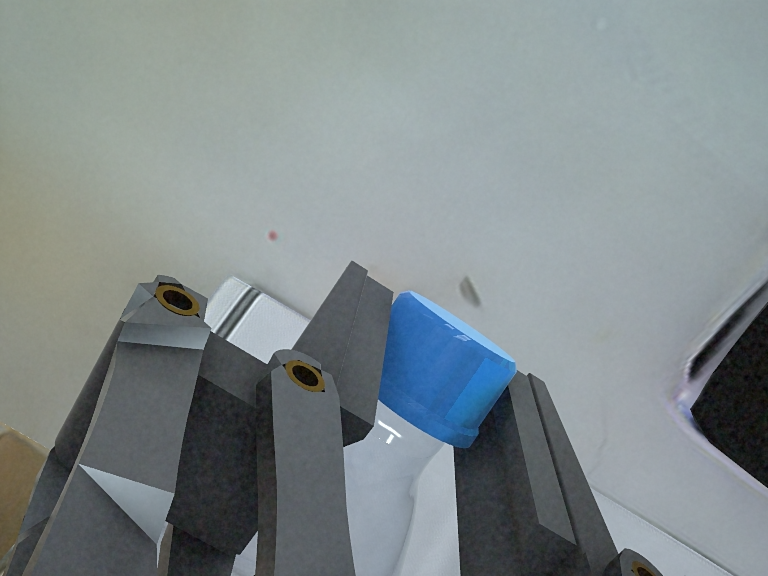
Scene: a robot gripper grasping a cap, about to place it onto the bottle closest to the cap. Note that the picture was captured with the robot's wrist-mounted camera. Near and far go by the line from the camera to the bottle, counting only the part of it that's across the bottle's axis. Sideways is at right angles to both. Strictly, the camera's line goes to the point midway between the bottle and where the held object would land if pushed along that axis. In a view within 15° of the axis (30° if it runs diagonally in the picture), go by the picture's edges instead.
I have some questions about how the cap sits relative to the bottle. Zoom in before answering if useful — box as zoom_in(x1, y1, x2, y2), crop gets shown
zoom_in(290, 290, 540, 540)
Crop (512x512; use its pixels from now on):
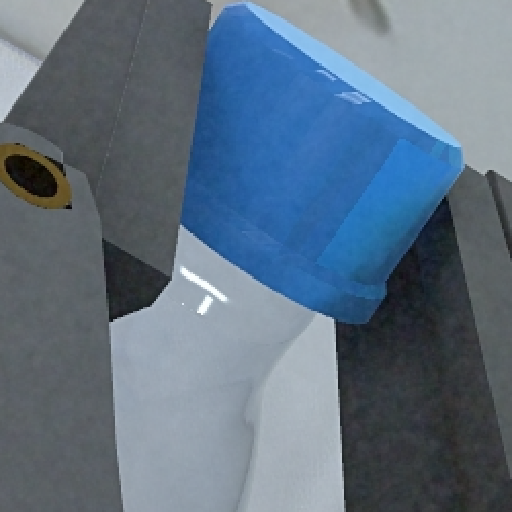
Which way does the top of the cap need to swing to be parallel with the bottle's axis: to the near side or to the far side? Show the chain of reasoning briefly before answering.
If it were straight, the cap would be seen about 56° from end-on
It's seen about 77° from end-on
Its top leans 77 - 56 = 21° to the far side, so its leading end points to the near side
=> Near side
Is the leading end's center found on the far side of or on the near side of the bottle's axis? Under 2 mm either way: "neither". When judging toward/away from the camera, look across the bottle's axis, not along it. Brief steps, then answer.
Leading end at (245, 229), bottle at (227, 245)
Gap along the axis ≈ 6.7 mm
Pushed straight on, it lands at (214, 267)
Its miss has a component of 25.6 px to the near side
Scale that way ≈ 5.18 px/mm
Offset = 25.6 / 5.18 = 4.9 mm
=> Near side
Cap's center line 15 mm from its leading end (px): (321, 117)
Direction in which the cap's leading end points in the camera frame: [-0.55, 0.83, 0.10]
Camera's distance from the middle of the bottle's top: 15.3 cm
